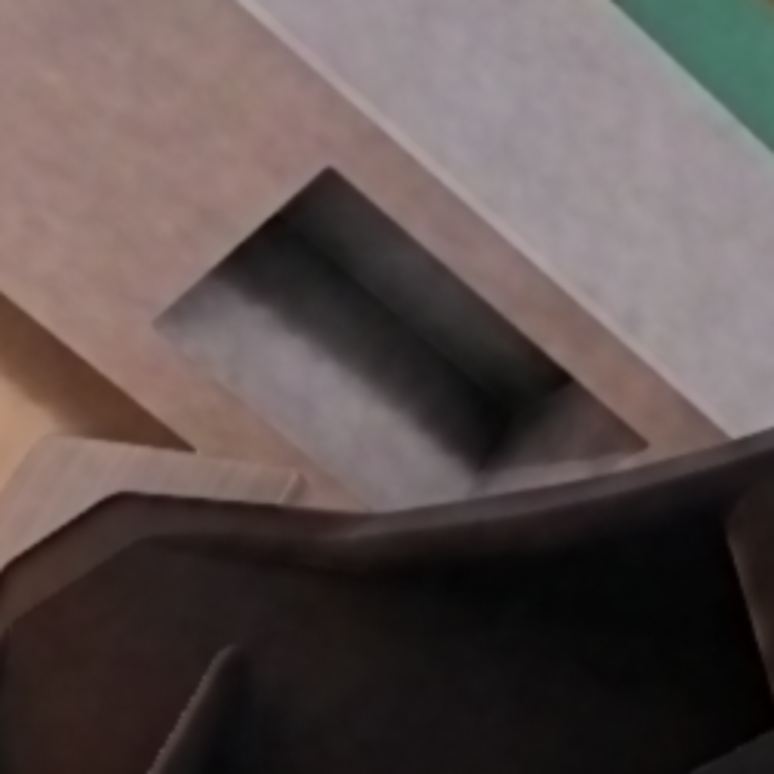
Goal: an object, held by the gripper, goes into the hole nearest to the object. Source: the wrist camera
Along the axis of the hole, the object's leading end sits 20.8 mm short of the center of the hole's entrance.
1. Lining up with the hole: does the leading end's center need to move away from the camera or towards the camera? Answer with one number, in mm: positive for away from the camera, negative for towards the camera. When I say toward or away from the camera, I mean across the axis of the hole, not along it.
2.0

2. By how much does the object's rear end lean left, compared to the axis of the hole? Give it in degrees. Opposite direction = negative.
0

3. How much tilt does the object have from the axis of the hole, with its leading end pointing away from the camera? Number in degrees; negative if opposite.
-9

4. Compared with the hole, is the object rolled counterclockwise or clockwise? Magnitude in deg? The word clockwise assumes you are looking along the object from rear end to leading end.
clockwise, 25 degrees
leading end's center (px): [277, 567]
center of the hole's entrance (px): [386, 381]
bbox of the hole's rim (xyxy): [148, 164, 652, 557]
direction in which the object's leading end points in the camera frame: [0.50, -0.82, 0.29]
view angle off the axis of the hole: 56 degrees
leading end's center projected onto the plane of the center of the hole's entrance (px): [397, 372]
